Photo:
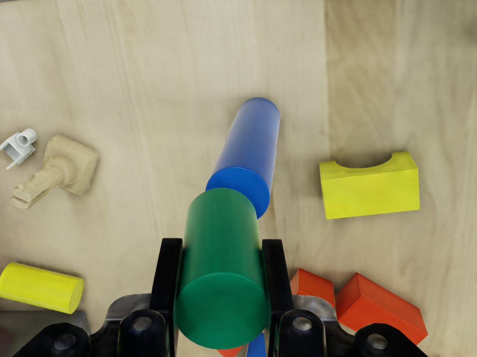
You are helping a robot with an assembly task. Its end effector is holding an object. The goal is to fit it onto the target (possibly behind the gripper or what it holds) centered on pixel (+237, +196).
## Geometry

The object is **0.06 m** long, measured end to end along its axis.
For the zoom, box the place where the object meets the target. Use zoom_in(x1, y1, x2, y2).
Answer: zoom_in(90, 87, 360, 357)
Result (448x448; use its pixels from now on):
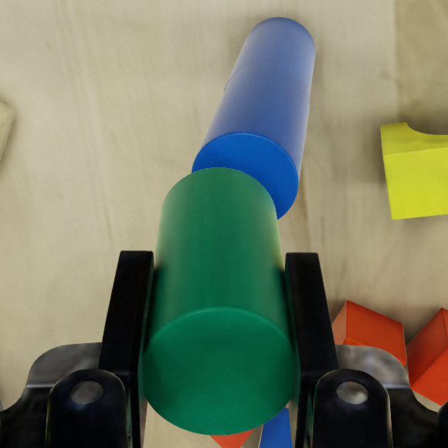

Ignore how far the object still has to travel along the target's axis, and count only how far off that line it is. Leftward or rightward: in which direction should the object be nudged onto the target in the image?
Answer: Rightward

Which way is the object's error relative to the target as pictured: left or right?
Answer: Left

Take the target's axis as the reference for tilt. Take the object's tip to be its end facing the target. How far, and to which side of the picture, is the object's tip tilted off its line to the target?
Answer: 8.5° to the left

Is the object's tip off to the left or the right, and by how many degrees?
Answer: The left, 8.5°

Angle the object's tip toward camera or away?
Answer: toward

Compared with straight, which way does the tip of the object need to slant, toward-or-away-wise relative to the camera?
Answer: Toward the camera

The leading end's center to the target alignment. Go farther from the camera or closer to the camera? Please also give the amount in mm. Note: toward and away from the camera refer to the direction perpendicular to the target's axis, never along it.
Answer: closer, 3.1 mm

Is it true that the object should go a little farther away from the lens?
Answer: No
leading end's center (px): [218, 219]
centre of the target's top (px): [244, 182]
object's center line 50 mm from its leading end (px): [219, 342]
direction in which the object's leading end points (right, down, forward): [-0.04, -0.40, 0.92]
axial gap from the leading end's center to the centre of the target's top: 17.0 mm
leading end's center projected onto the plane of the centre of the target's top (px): [228, 188]
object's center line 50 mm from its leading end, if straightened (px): [178, 346]
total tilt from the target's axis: 9.2°
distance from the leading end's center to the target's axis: 4.9 mm
